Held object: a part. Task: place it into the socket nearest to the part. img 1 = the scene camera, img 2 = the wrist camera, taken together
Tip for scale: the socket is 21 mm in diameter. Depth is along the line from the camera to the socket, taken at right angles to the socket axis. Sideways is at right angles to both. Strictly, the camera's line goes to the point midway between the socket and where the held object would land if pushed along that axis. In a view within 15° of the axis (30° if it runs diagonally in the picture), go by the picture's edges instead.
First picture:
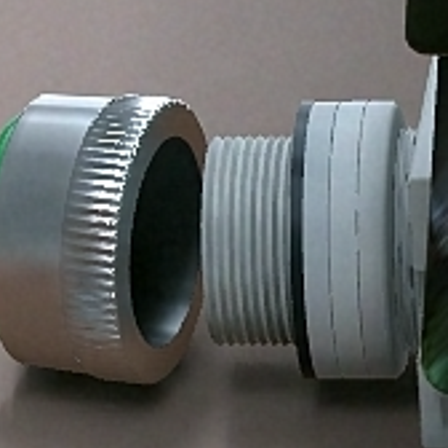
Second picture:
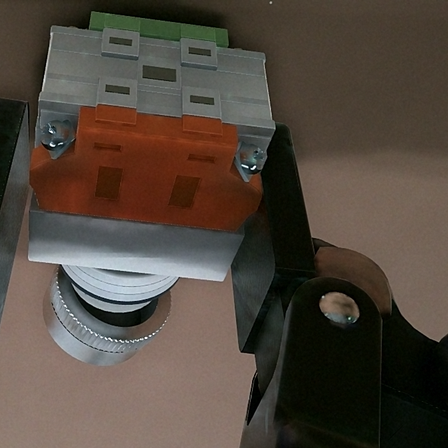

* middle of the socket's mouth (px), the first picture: [166, 242]
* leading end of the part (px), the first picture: [213, 241]
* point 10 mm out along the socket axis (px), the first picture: [261, 251]
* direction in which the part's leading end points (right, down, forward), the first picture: [-0.98, 0.02, 0.22]
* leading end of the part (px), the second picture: [115, 273]
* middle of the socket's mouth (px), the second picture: [116, 286]
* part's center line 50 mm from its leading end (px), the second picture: [153, 98]
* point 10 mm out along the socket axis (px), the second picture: [132, 262]
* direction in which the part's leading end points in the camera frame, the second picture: [-0.11, 0.57, 0.81]
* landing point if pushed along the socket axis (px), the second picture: [108, 283]
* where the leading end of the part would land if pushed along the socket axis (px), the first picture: [172, 236]
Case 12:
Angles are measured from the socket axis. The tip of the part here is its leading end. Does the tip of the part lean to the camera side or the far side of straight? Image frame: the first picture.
It leans to the camera side, by 12.2°.
